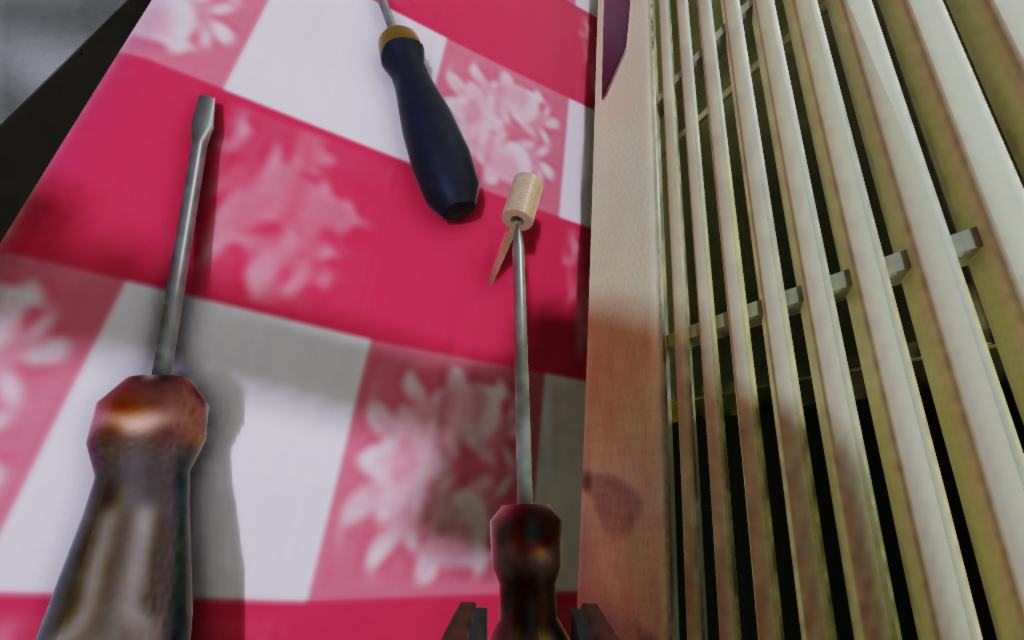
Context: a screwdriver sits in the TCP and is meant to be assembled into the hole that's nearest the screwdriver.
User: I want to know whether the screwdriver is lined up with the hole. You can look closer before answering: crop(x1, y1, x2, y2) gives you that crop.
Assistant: crop(450, 190, 550, 290)
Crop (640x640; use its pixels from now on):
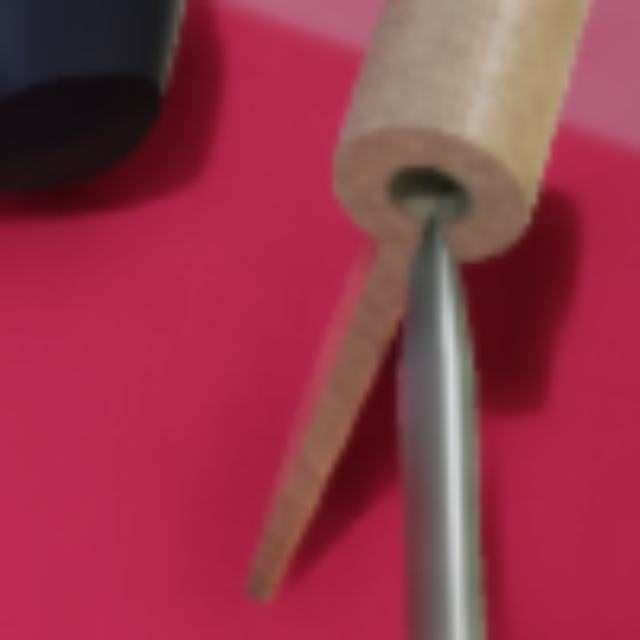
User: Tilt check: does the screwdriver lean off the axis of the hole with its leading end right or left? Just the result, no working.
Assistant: Left
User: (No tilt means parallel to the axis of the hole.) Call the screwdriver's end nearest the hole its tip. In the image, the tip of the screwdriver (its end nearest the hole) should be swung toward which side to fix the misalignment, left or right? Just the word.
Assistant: right
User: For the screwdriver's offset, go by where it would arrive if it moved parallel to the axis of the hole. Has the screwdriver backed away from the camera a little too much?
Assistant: Yes
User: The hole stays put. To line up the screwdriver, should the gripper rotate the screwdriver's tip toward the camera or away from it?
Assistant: Rotate the tip 3° toward the camera.
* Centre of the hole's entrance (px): (429, 195)
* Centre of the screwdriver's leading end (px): (432, 218)
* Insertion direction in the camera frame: [0.24, -0.88, 0.42]
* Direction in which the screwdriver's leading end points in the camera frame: [-0.02, -0.90, 0.43]
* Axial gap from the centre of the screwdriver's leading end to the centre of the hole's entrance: 0.2 mm
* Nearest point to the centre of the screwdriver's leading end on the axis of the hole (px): (428, 198)
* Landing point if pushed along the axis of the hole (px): (433, 215)
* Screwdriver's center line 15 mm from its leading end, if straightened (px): (375, 413)
